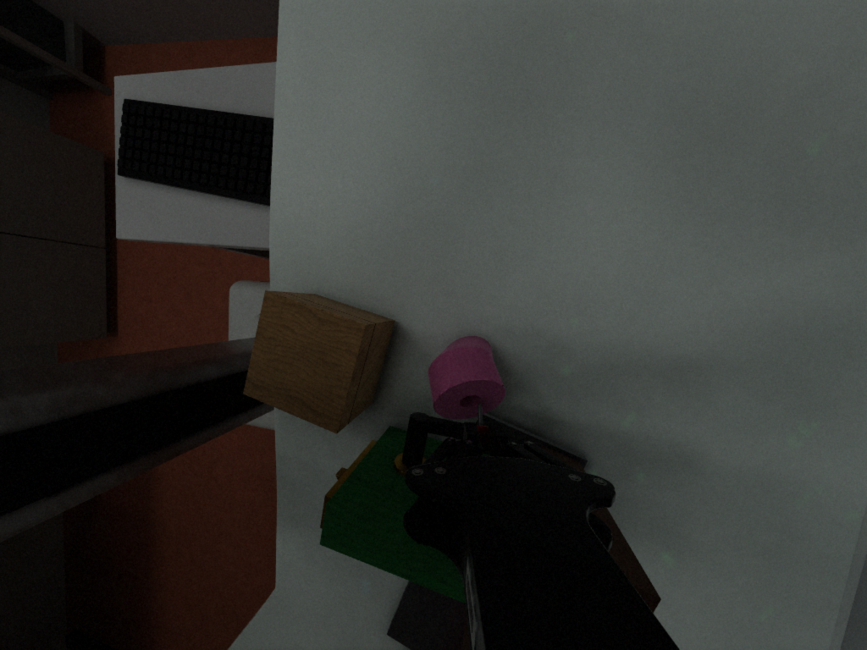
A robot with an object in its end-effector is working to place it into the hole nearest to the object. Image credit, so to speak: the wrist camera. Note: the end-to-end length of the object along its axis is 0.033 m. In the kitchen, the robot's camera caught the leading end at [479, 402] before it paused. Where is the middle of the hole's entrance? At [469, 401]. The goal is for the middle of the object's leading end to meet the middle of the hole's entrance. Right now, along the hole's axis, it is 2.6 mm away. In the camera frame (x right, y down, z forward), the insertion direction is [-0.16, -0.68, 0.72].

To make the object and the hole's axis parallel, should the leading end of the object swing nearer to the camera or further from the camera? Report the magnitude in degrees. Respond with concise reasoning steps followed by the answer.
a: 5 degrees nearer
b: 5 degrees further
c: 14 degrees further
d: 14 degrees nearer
If it were straight, the object would be seen about 62° from end-on
It's seen about 76° from end-on
Its tail end leans 76 - 62 = 14° further from the camera, so its leading end points nearer to the camera
Answer: c

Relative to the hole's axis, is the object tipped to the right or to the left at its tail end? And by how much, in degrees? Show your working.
Leading end at [479, 402]
20 mm back along its center line: [480, 431]
If it were straight, that would be at [487, 428]
The difference has a component of 7.6 px to the left
At about 1.45 px/mm, that's 7.6 / 1.45 = 5.2 mm
Its tail end leans asin(5.2 / 20) = 15° that way, so its leading end points to the right
Answer: Left, 15 degrees

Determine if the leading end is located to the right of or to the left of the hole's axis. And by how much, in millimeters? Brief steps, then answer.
Leading end at [479, 402], hole at [469, 401]
Gap along the axis ≈ 2.6 mm
Pushed straight in, it lands at [478, 399]
Its miss has a component of 8.9 px to the right
Scale that way ≈ 1.35 px/mm
Offset = 8.9 / 1.35 = 6.6 mm
Answer: Right, 6.6 mm
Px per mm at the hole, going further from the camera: 0.7
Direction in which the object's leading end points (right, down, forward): [0.05, -0.86, 0.50]
